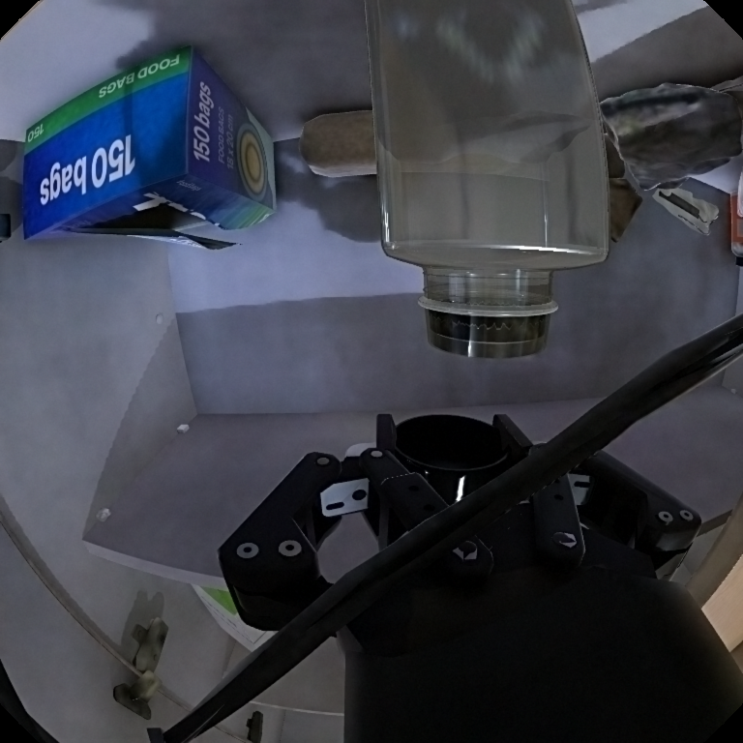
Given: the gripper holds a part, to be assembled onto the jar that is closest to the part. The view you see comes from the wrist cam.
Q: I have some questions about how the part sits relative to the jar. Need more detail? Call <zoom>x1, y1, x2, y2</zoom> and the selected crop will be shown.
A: <zoom>260, 230, 600, 570</zoom>
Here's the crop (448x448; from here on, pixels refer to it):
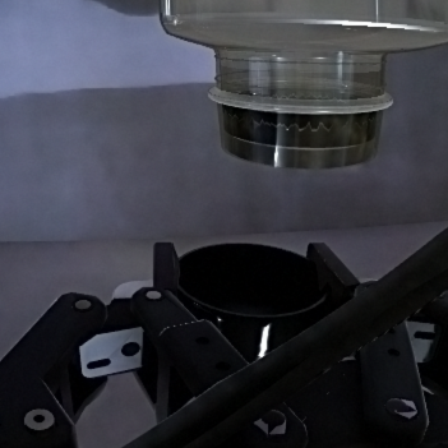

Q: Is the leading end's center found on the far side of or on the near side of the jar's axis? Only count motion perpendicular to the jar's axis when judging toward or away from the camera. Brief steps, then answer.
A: Leading end at (251,274), jar at (299,145)
Gap along the axis ≈ 42.7 mm
Pushed straight on, it lands at (256,149)
Its miss has a component of 5.1 px to the near side
Scale that way ≈ 0.86 px/mm
Offset = 5.1 / 0.86 = 5.9 mm
Final answer: Near side

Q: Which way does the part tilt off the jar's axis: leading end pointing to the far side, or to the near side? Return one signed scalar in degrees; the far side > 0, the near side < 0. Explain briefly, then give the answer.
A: Leading end at (251,274)
10 mm back along its center line: (248,300)
If it were straight, that would be at (250,298)
The difference has a component of 1.4 px to the near side
At about 1.64 px/mm, that's 1.4 / 1.64 = 0.9 mm
Its tail end leans asin(0.9 / 10) = 5° that way, so its leading end points to the far side
Final answer: +5

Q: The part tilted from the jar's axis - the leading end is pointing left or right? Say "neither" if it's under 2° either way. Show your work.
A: Leading end at (251,274)
10 mm back along its center line: (248,300)
If it were straight, that would be at (250,298)
The difference has a component of 1.5 px left
At about 2.9 px/mm, that's 1.5 / 2.9 = 0.5 mm
Its tail end leans asin(0.5 / 10) = 3° that way, so its leading end points right
Final answer: Right

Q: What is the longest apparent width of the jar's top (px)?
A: 156 px

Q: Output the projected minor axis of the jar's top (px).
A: 41 px

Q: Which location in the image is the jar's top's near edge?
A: (302,170)

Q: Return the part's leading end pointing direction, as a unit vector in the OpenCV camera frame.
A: [0.02, -0.96, -0.28]

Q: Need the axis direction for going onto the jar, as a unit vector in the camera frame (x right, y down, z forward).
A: [-0.06, -0.94, -0.34]
